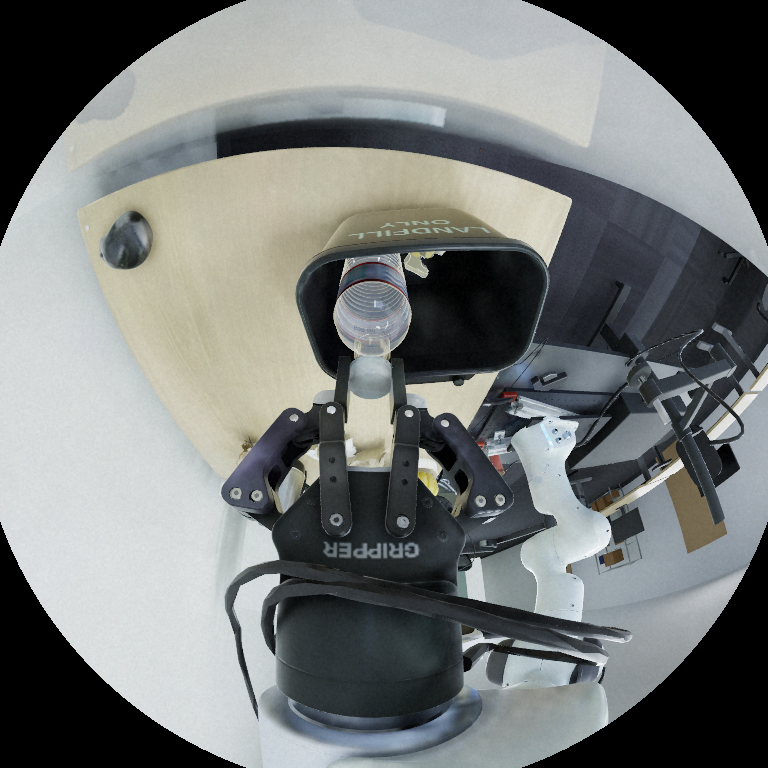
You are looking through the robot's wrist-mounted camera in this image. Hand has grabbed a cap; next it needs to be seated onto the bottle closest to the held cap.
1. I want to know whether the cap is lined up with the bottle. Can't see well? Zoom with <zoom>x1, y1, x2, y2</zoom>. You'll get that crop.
<zoom>310, 300, 410, 400</zoom>
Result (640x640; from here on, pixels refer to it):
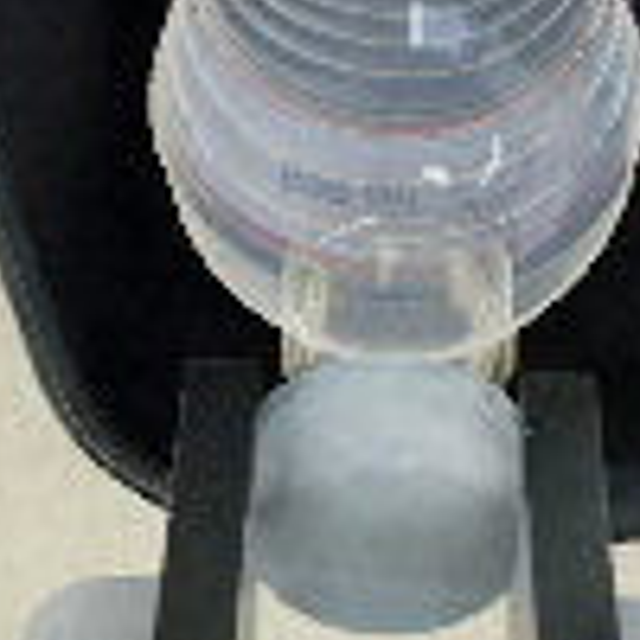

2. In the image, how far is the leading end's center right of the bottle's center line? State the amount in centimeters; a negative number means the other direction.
-0.1

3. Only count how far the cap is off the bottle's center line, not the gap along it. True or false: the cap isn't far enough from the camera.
True

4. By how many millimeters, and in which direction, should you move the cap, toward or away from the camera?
4 mm away from the camera
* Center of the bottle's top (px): [397, 358]
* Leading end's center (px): [389, 460]
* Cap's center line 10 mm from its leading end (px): [388, 536]
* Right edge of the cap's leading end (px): [536, 461]
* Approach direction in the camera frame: [-0.03, -0.74, 0.67]
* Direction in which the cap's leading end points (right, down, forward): [-0.02, -0.75, 0.66]
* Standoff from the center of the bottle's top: 1.9 cm
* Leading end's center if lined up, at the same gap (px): [397, 487]
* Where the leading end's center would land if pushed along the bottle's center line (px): [390, 331]
